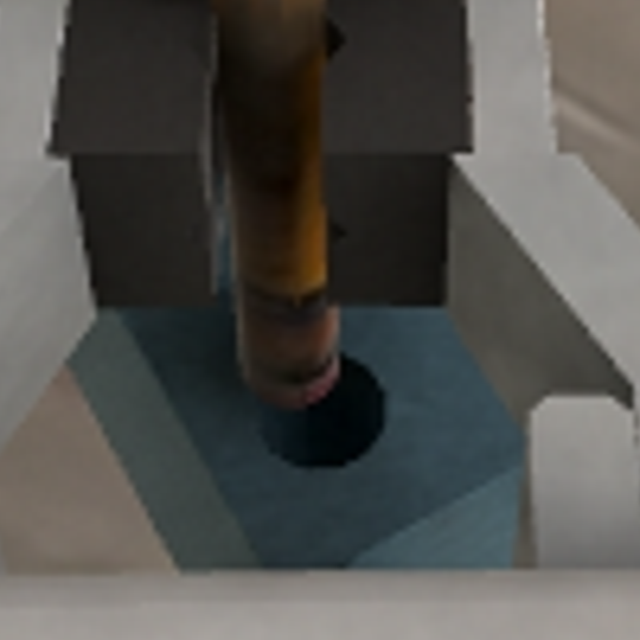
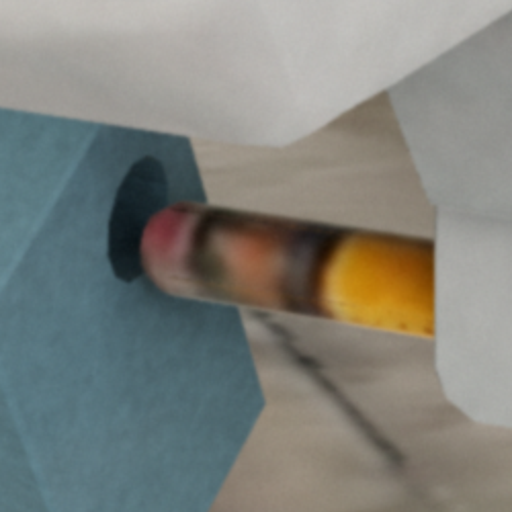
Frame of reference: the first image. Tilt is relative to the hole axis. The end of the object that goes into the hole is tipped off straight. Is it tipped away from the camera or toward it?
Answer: away
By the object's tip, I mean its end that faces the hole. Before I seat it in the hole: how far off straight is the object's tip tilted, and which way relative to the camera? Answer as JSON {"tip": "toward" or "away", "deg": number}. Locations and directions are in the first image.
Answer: {"tip": "away", "deg": 4}
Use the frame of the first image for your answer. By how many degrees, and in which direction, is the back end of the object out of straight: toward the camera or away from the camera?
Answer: 4°, toward the camera
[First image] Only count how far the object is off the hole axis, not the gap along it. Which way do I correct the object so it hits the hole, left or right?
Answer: right
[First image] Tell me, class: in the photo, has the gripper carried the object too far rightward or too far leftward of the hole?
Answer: It has carried it too far leftward.
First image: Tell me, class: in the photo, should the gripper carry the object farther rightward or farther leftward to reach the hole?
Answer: It should carry it farther rightward.
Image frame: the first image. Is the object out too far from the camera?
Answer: Yes
